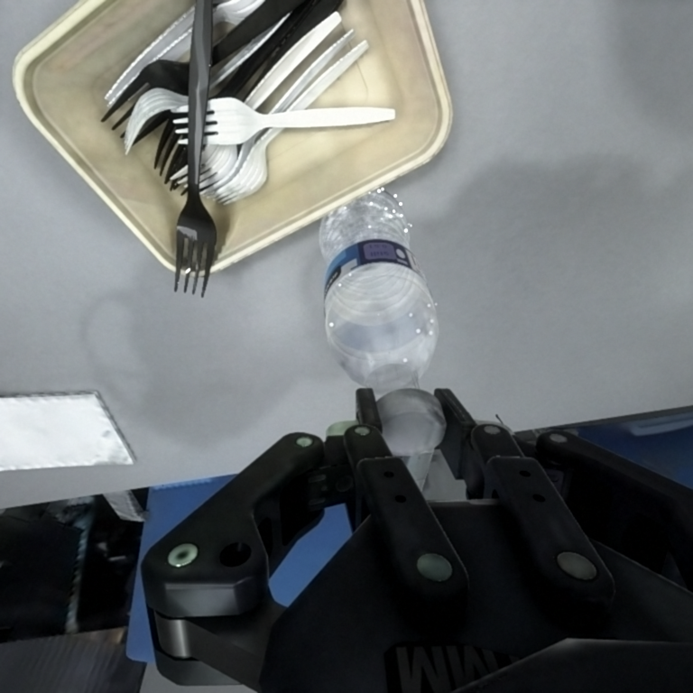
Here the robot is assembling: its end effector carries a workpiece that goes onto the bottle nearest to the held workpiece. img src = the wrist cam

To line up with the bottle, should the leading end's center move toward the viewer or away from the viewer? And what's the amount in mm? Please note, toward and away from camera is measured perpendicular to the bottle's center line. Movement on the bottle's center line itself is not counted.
3.1 mm away

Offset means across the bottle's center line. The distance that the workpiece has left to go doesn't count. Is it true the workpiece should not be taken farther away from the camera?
No

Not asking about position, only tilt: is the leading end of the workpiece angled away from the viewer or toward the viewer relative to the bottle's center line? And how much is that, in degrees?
1° away
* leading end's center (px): [405, 411]
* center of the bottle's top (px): [395, 397]
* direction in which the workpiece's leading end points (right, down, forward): [-0.03, -0.64, 0.77]
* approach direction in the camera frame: [-0.05, -0.64, 0.76]

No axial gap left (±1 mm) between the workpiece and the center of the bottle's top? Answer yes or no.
no
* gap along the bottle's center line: 11.6 mm
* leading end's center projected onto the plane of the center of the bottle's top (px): [400, 391]
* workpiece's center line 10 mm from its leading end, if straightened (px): [409, 431]
